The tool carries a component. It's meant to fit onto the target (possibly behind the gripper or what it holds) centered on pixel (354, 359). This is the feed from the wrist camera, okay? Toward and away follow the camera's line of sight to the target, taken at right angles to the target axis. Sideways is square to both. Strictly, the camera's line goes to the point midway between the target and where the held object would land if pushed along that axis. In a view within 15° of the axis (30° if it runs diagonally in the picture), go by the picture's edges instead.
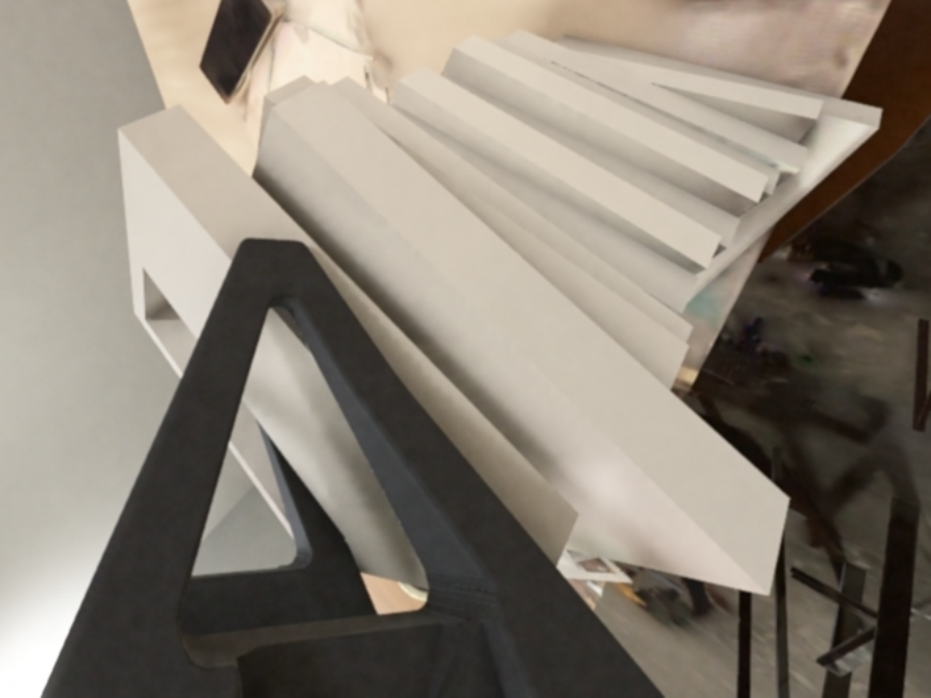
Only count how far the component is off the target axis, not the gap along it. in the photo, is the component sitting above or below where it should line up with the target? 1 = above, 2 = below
1

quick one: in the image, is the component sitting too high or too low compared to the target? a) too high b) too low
a

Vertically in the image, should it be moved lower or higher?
Lower

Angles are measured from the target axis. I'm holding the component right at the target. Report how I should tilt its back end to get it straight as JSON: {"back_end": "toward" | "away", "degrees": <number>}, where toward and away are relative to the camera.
{"back_end": "away", "degrees": 4}

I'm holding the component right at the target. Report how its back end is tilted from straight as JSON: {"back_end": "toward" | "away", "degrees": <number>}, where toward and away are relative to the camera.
{"back_end": "toward", "degrees": 4}

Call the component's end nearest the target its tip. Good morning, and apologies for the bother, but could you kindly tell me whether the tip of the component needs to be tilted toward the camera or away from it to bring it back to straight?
Toward

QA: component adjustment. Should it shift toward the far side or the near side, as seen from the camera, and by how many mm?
Near side, 9 mm

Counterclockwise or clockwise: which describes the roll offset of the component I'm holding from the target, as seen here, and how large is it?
Counterclockwise, 4°.

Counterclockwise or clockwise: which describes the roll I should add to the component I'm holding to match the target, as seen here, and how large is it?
Clockwise, 4°.

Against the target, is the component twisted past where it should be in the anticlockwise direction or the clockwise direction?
anticlockwise
